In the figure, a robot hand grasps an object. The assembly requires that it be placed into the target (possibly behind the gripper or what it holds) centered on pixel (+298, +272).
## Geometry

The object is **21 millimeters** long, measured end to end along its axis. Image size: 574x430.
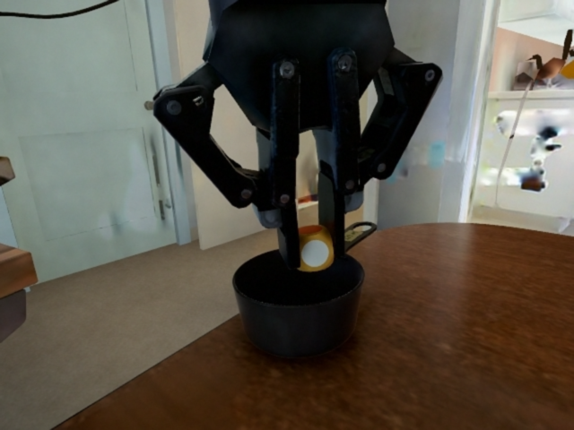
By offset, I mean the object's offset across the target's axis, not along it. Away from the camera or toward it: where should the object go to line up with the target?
Away from it
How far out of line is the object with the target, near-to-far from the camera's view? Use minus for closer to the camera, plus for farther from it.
-18.5 mm
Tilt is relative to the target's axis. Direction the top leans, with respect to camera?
Away from the camera.
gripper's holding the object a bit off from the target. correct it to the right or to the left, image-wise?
to the left
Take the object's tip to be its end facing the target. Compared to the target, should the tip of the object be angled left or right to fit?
Left.
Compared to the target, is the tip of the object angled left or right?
Right.
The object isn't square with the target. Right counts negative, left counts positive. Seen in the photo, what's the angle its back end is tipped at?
6°
